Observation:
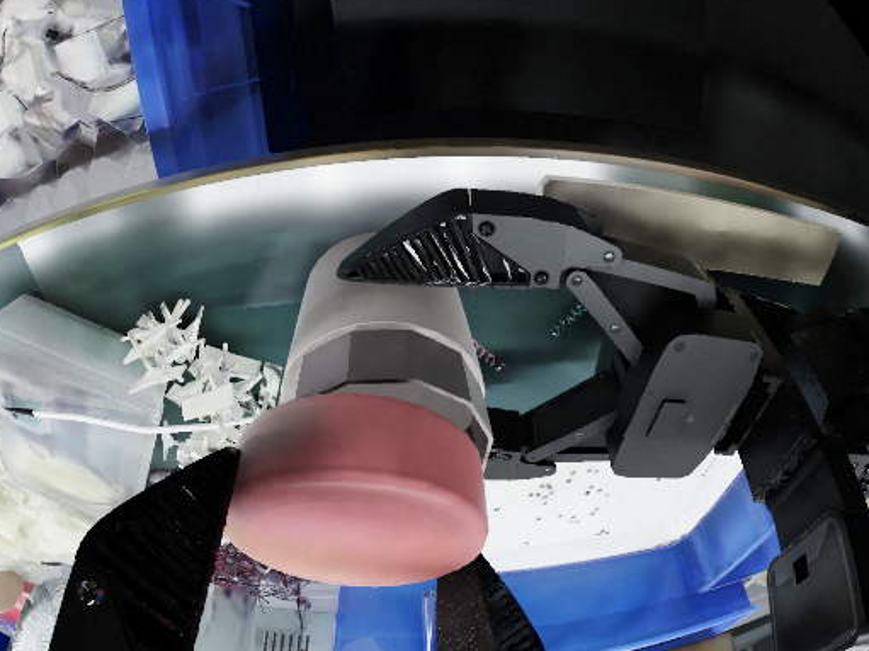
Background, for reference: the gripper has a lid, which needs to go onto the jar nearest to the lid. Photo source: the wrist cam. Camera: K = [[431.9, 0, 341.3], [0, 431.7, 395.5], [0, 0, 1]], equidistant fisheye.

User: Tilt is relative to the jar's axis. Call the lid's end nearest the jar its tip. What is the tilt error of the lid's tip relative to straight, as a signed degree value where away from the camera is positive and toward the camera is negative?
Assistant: -4°

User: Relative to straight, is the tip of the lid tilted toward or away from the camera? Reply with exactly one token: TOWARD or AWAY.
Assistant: TOWARD

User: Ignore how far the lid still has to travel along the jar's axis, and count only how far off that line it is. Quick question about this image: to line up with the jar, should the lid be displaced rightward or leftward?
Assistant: It should be displaced rightward.

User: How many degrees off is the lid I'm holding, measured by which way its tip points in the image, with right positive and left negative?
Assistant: 2°

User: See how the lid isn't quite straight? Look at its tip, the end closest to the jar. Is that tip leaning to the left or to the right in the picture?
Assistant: Right
